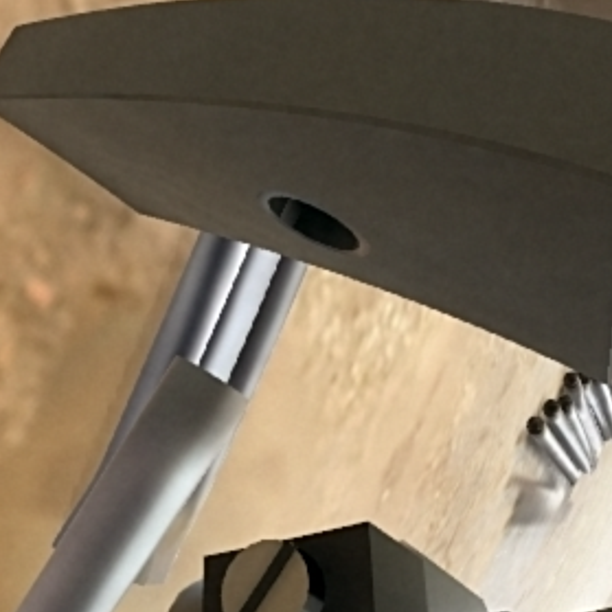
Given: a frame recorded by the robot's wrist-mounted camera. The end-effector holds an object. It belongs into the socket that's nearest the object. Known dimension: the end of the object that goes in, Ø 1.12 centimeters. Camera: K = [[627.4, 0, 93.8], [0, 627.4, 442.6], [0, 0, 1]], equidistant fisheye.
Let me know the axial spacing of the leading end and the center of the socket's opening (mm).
25.0 mm
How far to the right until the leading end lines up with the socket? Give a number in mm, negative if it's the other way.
+2.5
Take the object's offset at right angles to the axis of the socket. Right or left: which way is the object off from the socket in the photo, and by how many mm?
Left, 2.5 mm
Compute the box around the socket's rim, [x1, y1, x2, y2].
[267, 196, 358, 250]
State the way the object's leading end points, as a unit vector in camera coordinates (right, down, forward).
[0.52, -0.84, -0.12]
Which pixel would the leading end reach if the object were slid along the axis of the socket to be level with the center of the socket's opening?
(297,214)
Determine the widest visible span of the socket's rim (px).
103 px
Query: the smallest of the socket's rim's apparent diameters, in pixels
31 px
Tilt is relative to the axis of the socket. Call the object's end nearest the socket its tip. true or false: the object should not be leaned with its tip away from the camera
true
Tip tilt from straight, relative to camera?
3° away from the camera.
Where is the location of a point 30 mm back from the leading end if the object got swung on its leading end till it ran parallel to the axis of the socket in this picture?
(106,572)
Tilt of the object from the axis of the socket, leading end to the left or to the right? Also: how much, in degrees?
Right, 4°
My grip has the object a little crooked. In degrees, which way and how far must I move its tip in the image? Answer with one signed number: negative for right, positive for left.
4°
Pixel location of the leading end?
(213,378)
